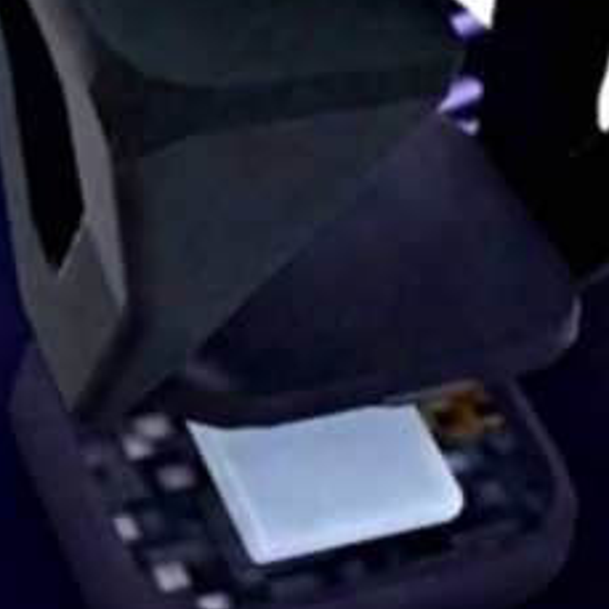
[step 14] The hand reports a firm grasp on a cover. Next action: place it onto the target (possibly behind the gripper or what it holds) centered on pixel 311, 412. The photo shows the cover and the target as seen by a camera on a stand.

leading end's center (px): (306, 261)
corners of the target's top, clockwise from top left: (154, 329), (359, 291), (473, 498), (258, 547)
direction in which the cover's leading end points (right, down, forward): [-0.18, 0.77, 0.61]
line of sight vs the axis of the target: 41.7 degrees
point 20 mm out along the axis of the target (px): (363, 256)
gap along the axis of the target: 10 mm
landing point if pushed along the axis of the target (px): (283, 336)
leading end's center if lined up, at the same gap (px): (336, 338)

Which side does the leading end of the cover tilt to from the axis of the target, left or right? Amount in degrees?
2.7 degrees right

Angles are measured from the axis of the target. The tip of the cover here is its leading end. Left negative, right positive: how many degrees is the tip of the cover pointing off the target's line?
2.7°

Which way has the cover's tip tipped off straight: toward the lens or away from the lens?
Toward the lens, by 4.5°.

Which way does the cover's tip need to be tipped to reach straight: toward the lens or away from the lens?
Away from the lens, by 4.5°.

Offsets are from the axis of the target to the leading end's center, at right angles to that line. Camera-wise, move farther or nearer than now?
Nearer

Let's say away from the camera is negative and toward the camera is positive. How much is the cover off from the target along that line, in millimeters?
-8 mm
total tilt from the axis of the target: 5.3 degrees
